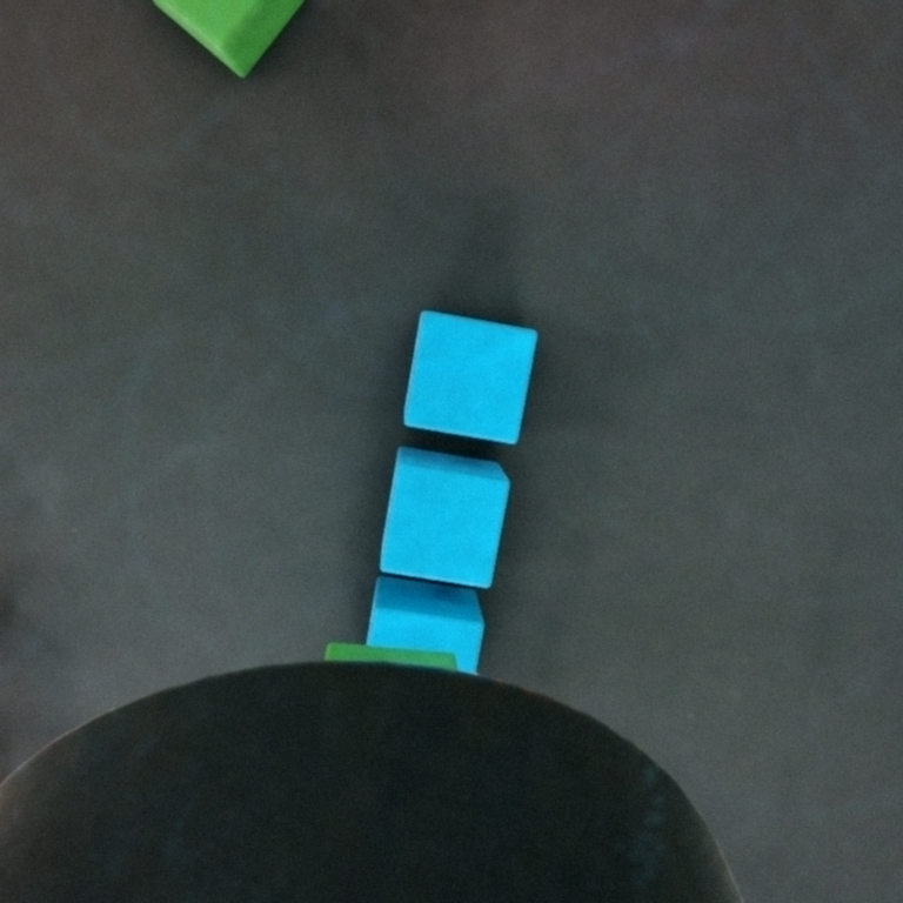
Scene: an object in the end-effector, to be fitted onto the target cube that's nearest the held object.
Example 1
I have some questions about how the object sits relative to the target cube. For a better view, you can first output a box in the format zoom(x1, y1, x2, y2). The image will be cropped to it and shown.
zoom(190, 430, 550, 790)
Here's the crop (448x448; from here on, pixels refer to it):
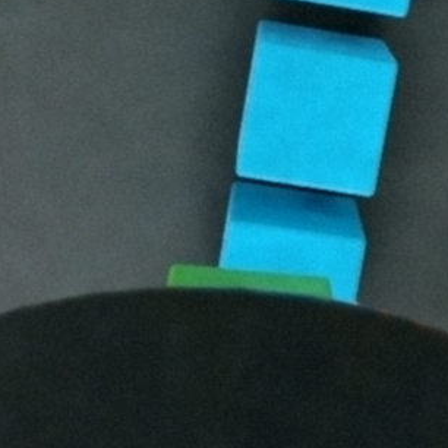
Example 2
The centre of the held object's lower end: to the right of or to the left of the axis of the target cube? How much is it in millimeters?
Left, 9 mm
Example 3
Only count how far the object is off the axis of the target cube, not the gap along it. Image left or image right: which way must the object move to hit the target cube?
Image right
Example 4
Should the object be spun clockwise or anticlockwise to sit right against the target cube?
clockwise
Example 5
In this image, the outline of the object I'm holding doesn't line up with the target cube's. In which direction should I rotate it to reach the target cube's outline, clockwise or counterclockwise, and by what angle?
Clockwise, 4°.
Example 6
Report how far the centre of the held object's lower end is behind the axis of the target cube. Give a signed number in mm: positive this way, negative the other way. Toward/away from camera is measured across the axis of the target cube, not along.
-3
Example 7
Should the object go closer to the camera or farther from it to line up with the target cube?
Farther
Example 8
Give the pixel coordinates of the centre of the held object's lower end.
x=244, y=344
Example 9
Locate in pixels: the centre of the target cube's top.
x=286, y=295
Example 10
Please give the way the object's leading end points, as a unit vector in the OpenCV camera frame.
[-0.05, -0.13, 0.99]
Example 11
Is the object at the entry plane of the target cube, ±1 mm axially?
No
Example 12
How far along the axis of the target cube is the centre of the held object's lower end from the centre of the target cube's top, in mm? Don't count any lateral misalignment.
31 mm
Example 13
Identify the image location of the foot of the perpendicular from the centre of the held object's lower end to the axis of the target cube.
x=289, y=356
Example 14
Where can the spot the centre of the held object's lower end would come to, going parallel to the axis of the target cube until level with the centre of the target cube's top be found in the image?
x=246, y=284
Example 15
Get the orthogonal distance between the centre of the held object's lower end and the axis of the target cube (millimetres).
9 mm
